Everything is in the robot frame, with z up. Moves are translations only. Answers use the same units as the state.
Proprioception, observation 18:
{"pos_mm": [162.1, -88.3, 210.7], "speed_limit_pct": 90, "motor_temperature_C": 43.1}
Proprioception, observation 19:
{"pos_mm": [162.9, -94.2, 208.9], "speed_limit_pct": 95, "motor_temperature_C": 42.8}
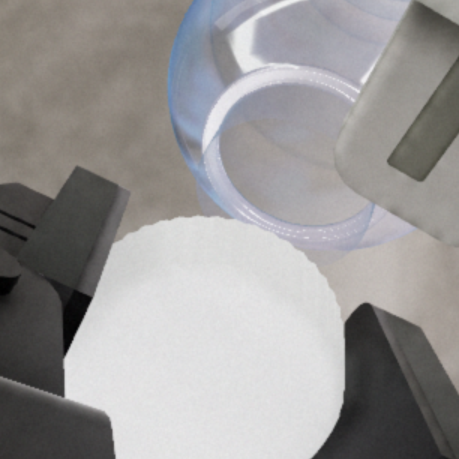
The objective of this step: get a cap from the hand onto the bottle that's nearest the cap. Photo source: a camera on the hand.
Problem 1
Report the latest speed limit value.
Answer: 95%
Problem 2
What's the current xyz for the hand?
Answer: [162.9, -94.2, 208.9]
